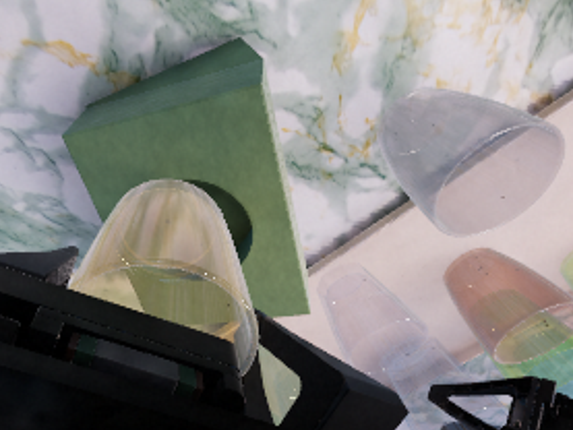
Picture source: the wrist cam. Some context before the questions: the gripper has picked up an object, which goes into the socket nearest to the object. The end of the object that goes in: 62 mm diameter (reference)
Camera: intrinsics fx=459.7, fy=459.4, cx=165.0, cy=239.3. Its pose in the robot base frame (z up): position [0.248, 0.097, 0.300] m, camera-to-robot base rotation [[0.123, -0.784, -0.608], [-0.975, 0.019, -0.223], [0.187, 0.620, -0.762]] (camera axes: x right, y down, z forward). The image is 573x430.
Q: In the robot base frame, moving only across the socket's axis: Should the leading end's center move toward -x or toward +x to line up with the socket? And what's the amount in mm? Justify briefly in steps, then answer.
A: Move to the right ≈ 12.4 mm, along [-0.09, -0.92, 0.37]
Move further from the camera ≈ 9.9 mm, along [-1.00, 0.08, -0.03]
x: 12.4 × -0.09 + 9.9 × -1.0 = -11.0 mm
Final answer: 11.0 mm -x

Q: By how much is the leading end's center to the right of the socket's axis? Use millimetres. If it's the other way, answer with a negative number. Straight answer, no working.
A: -12.4

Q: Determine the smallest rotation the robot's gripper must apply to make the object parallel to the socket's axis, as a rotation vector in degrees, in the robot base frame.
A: [-7, -3, 1]

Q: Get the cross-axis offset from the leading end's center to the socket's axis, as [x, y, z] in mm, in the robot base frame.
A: [-11.0, -10.6, 4.3]

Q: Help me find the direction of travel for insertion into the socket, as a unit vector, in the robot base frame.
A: [0.00, -0.37, -0.93]

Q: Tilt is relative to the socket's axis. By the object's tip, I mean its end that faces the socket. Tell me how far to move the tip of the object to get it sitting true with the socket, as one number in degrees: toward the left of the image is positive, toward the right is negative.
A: -7°

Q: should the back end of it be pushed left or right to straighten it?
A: left

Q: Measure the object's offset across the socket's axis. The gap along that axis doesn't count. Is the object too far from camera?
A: No

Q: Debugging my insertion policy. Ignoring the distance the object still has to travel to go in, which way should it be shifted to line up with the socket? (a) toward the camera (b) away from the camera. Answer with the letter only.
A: b

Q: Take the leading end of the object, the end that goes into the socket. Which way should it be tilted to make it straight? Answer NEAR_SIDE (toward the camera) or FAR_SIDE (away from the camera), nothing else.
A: NEAR_SIDE

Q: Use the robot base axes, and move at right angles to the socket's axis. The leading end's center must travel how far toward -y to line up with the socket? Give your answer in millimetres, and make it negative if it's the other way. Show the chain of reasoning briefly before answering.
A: Move to the right ≈ 12.4 mm, along [-0.09, -0.92, 0.37]
Move further from the camera ≈ 9.9 mm, along [-1.00, 0.08, -0.03]
y: 12.4 × -0.92 + 9.9 × 0.08 = -10.6 mm
Final answer: 10.6

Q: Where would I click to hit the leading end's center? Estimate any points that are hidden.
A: [168, 226]

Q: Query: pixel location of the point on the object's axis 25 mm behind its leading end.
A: [165, 255]

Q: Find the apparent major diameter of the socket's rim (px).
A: 123

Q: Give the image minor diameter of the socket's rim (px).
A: 99

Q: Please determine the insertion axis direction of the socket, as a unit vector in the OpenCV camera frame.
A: [0.19, -0.58, 0.79]

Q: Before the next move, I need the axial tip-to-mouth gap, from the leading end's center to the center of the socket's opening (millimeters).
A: 13.0

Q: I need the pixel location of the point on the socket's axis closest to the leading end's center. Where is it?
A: [187, 248]

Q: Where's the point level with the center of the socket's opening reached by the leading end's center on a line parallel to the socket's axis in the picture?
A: [172, 212]

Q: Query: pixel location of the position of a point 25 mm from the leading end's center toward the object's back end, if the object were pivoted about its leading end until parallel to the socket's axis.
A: [157, 256]
